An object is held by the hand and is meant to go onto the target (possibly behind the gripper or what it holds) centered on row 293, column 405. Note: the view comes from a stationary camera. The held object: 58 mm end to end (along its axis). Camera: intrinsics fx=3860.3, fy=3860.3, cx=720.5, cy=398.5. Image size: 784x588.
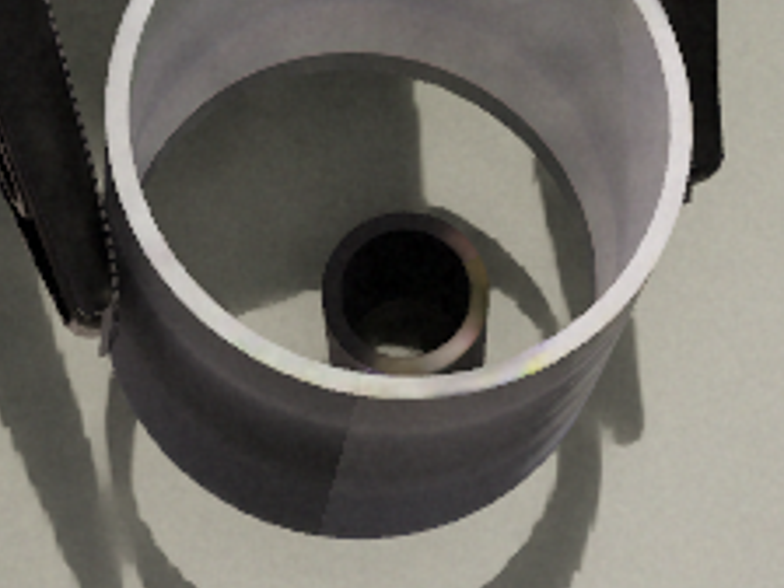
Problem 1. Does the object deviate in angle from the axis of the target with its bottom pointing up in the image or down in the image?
Down
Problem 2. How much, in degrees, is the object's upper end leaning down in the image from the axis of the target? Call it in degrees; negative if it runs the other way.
-4.0
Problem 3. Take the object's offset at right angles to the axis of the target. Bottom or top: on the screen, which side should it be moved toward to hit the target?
top
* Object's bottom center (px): [356, 292]
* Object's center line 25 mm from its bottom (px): [374, 222]
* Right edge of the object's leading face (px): [608, 303]
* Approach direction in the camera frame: [-0.07, 0.19, 0.98]
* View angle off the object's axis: 16.9°
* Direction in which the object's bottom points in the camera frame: [-0.16, 0.26, 0.95]
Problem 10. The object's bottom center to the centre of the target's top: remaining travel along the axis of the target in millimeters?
Can't tell exactly from nearly end-on: roughly 0 to 14 mm. A look from the side would help.
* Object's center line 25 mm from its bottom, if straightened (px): [352, 238]
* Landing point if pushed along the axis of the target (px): [357, 299]
